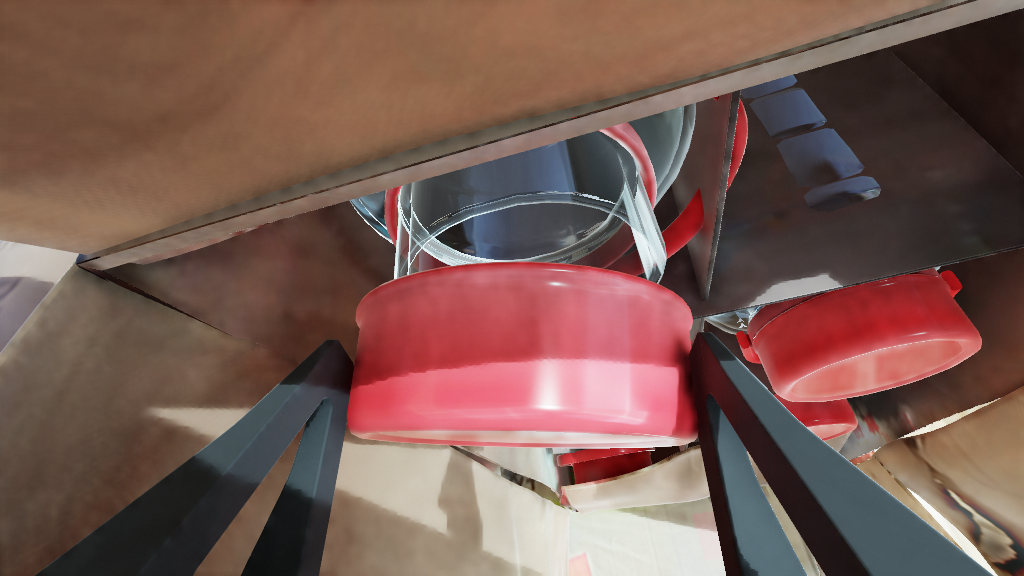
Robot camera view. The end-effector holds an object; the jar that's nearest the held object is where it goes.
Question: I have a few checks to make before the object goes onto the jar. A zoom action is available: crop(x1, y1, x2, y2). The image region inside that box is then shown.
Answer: crop(170, 30, 690, 550)
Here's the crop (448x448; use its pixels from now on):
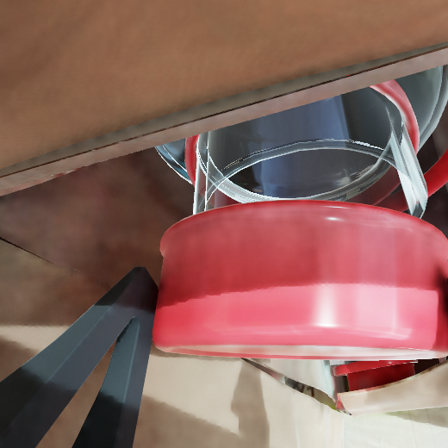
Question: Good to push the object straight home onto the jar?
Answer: Not yet. Tilt the object's tail end 7 degrees to the right and 10 degrees nearer to the camera, pivoting on its leading end. Move the object 5 mm to the right. Then push it straight on.
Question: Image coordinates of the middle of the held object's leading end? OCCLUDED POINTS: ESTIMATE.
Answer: (303, 257)
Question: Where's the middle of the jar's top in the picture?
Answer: (310, 226)
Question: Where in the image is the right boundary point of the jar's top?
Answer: (426, 212)
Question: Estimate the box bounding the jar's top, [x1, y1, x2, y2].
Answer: [193, 144, 427, 275]
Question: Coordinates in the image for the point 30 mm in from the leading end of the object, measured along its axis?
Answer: (302, 335)
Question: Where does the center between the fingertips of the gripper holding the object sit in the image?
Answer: (296, 274)
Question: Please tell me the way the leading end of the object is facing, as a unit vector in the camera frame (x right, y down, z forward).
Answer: [0.02, -0.93, 0.38]
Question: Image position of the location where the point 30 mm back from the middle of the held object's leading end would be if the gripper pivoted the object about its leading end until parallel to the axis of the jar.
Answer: (311, 331)
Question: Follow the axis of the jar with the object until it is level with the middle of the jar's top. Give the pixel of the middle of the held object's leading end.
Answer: (299, 226)
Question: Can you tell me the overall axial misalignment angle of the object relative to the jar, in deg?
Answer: 13 degrees
